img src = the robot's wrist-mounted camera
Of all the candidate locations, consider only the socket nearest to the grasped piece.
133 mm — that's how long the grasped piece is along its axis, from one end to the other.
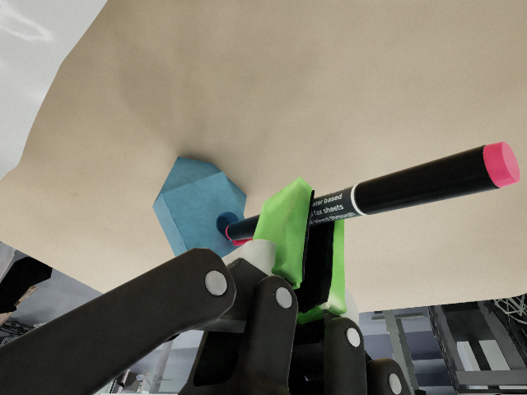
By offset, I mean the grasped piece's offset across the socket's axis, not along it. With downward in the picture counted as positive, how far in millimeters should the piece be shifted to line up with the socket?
-6 mm
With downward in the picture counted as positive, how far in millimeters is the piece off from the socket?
+6 mm
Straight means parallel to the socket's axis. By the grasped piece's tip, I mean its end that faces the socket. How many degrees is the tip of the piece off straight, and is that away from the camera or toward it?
3°, toward the camera
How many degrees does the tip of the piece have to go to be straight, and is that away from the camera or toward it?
3°, away from the camera
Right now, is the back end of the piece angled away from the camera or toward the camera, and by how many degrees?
Away from the camera, 3 degrees
